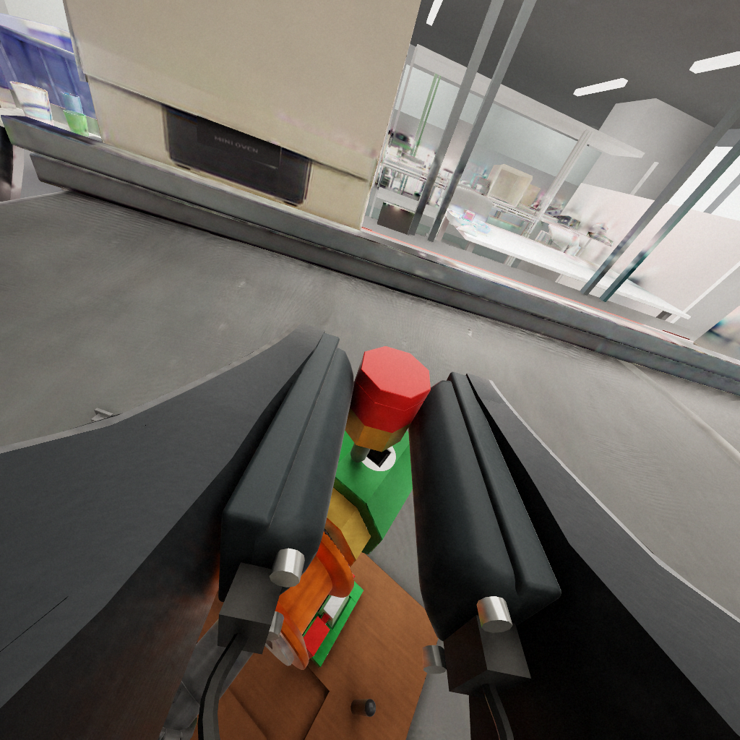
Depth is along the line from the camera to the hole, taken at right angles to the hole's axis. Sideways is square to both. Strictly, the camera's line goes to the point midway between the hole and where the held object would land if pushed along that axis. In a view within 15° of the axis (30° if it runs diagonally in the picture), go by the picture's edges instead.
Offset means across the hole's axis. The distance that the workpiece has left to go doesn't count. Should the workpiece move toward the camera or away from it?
away

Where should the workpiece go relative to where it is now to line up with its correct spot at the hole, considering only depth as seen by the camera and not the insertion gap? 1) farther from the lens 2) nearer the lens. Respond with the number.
1

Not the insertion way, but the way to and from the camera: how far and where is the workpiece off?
6.0 mm too close to the camera

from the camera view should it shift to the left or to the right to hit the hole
to the right
